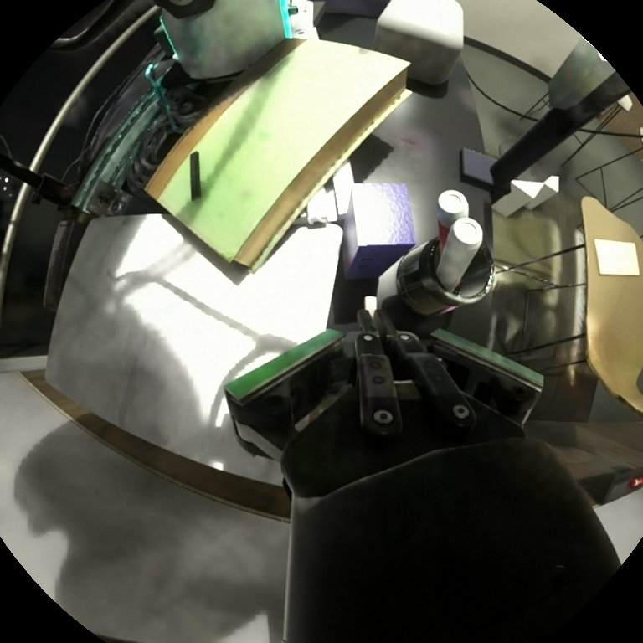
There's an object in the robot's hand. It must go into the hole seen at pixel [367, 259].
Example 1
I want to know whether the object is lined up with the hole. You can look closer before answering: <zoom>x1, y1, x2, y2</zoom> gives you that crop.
<zoom>320, 240, 420, 340</zoom>
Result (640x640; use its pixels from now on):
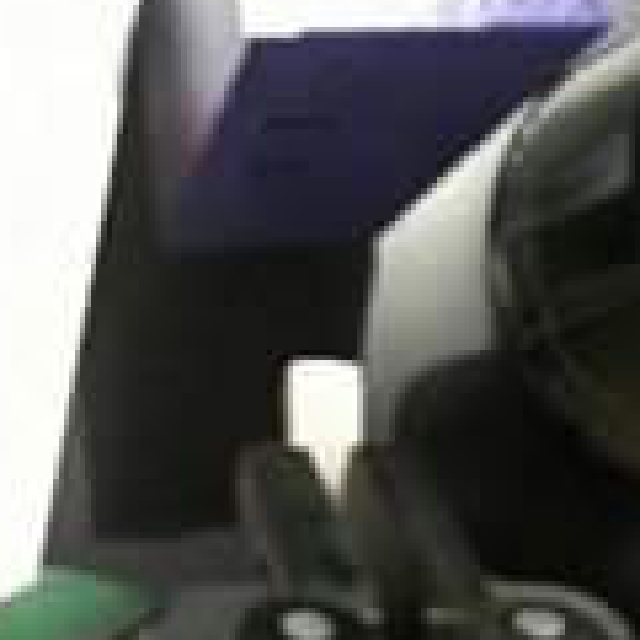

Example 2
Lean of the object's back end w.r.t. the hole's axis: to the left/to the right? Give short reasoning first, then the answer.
Leading end at (323, 365)
10 mm back along its center line: (322, 463)
If it were straight, that would be at (330, 463)
The difference has a component of 8.8 px to the left
At about 9.73 px/mm, that's 8.8 / 9.73 = 0.9 mm
Its back end leans asin(0.9 / 10) = 5° that way, so its leading end points to the right
Final answer: left

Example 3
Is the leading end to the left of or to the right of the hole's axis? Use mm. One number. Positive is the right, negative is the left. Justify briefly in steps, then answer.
Leading end at (323, 365), hole at (303, 122)
Gap along the axis ≈ 23.2 mm
Pushed straight in, it lands at (302, 143)
Its miss has a component of 2.4 px to the left
Scale that way ≈ 9.82 px/mm
Offset = 2.4 / 9.82 = 0.2 mm
Final answer: -0.2
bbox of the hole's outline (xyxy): [258, 114, 348, 130]
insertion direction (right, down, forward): [-0.07, -1.00, 0.02]
